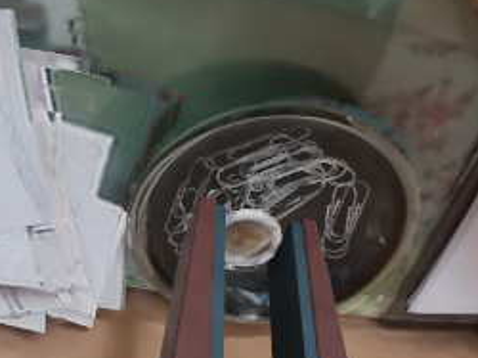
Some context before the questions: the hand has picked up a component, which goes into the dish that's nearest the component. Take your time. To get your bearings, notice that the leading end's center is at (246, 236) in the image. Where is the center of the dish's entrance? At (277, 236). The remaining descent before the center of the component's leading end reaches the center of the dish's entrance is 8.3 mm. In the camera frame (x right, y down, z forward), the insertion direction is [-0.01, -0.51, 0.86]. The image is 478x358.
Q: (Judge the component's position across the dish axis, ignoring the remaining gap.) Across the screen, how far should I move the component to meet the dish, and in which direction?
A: 9.0 mm to the right
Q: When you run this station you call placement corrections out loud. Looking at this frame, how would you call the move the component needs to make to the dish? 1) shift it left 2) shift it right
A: 2
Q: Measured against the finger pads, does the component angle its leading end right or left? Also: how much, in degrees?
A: Hard to tell from this view: probably between 53 deg left and 9 deg right. A closer look or another angle would help.
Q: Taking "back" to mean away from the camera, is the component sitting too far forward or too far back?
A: too far forward
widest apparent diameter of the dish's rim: 279 px
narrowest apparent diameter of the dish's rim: 200 px
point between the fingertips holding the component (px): (247, 241)
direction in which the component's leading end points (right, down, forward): [0.01, -0.45, 0.89]
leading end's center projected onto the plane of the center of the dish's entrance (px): (244, 216)
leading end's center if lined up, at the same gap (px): (280, 256)
